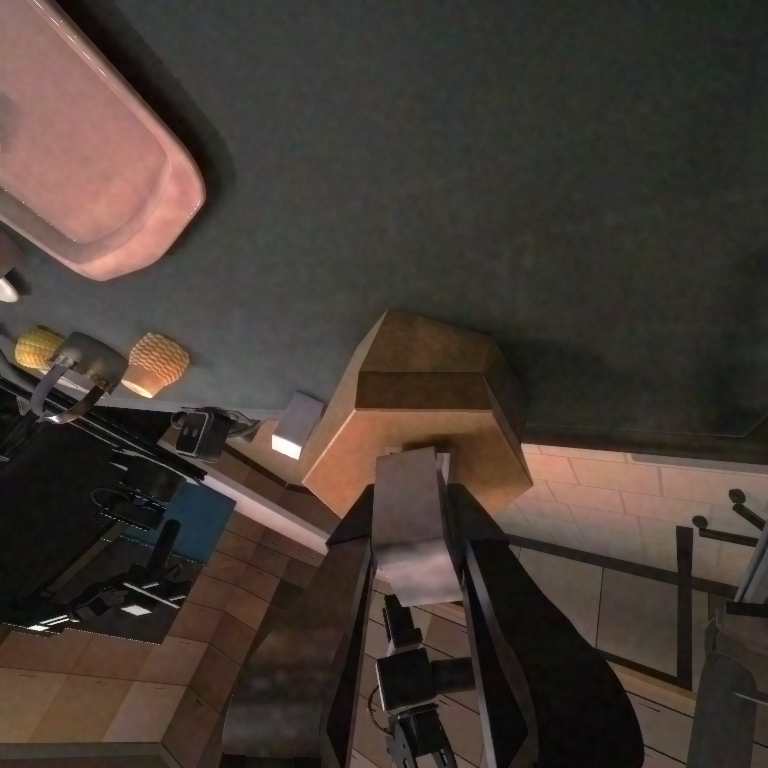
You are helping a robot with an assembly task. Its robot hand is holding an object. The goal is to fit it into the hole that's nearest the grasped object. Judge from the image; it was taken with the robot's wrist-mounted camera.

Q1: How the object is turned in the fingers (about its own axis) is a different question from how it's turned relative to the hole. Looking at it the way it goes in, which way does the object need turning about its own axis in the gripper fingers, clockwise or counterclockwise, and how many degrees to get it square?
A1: 15° clockwise

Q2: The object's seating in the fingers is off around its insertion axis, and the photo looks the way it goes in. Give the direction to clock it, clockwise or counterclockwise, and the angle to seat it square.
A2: clockwise, 15°

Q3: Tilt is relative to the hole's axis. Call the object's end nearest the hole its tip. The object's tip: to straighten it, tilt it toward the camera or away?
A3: Toward, by 3°.

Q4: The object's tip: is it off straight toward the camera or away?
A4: Away, by 3°.

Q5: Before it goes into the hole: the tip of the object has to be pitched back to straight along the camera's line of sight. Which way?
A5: Toward the lens

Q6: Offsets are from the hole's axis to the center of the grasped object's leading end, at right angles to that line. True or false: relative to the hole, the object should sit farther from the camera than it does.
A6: True

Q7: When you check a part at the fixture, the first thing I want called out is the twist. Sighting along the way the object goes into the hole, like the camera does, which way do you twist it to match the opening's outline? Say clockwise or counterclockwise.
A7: clockwise

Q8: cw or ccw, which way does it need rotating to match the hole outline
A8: cw
